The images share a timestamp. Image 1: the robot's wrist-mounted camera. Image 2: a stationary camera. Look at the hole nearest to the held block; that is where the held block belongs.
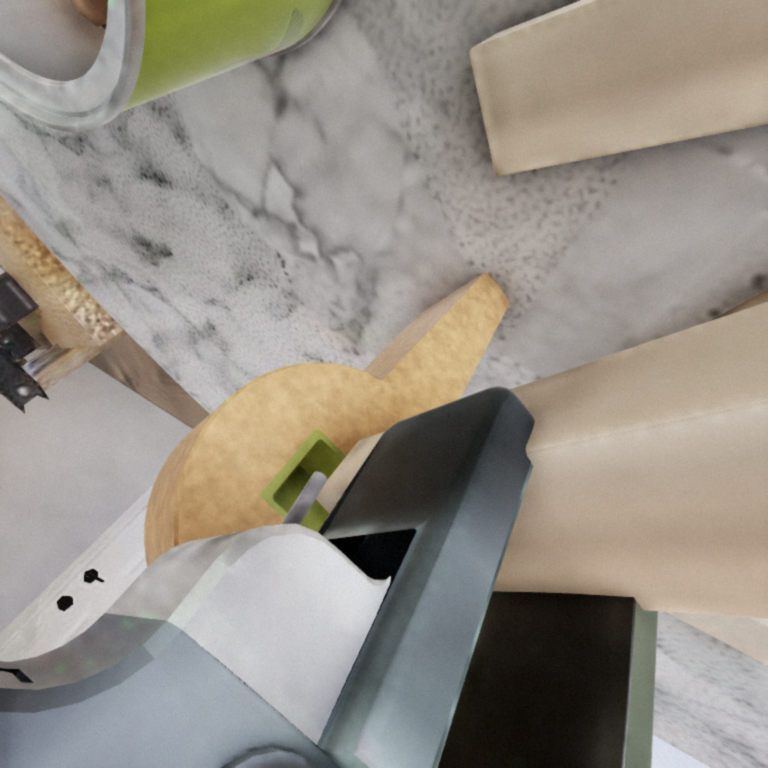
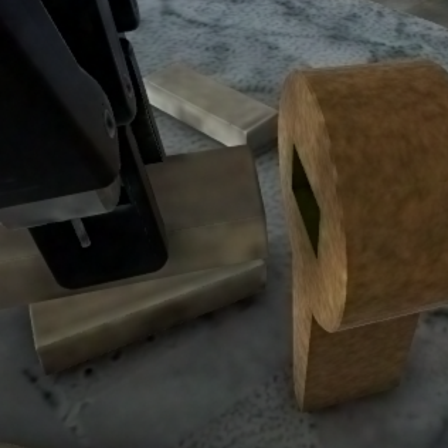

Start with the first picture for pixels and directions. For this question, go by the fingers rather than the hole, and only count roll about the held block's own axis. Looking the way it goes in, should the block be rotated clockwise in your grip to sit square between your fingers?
No

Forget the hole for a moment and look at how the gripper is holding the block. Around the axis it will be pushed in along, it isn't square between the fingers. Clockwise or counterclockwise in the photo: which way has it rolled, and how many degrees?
clockwise, 2 degrees

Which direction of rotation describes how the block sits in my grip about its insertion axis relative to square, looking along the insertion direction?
Clockwise

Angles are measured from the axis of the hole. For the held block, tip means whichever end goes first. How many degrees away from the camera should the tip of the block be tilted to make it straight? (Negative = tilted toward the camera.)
5°

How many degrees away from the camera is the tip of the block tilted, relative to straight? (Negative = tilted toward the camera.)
-5°

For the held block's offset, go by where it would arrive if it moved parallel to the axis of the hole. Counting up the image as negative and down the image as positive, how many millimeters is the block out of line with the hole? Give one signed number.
+2 mm

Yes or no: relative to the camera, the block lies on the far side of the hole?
Yes

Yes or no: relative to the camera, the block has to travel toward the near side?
Yes

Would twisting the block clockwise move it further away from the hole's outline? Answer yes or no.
Yes

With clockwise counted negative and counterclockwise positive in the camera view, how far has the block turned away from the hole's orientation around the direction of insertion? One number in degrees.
-3°
